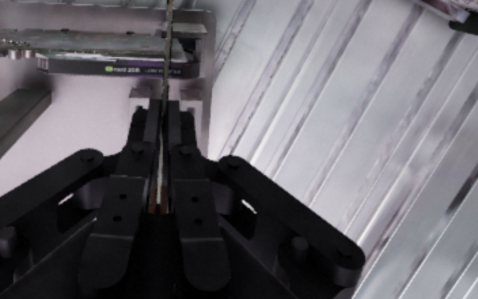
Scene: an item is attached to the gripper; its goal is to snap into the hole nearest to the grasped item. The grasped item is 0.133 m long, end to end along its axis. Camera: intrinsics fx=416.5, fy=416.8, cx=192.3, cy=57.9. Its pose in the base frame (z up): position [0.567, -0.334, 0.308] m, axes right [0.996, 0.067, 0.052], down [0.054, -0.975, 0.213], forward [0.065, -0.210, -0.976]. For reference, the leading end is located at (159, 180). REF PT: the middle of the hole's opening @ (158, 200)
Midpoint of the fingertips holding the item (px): (163, 123)
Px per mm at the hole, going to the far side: 1.2
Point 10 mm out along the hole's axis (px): (158, 188)
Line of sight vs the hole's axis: 42°
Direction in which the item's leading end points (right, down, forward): [-0.09, 0.77, 0.63]
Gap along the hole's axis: 23.6 mm
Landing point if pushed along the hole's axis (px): (157, 207)
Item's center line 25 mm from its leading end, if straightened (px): (161, 148)

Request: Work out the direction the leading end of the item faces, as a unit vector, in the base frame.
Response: [0.00, -0.89, -0.46]

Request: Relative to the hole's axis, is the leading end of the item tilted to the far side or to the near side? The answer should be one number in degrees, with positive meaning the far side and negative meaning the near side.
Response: +11

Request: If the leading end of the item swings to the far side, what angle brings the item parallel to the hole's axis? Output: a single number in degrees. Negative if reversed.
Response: -11

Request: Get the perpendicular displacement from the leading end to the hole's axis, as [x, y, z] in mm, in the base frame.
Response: [-0.1, 1.7, -5.8]

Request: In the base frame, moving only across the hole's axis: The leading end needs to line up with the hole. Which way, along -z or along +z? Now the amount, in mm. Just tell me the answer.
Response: 5.8 mm -z

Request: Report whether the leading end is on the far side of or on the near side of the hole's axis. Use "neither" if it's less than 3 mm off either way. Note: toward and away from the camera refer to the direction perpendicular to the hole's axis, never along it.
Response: Near side

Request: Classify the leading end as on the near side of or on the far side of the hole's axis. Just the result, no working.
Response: Near side
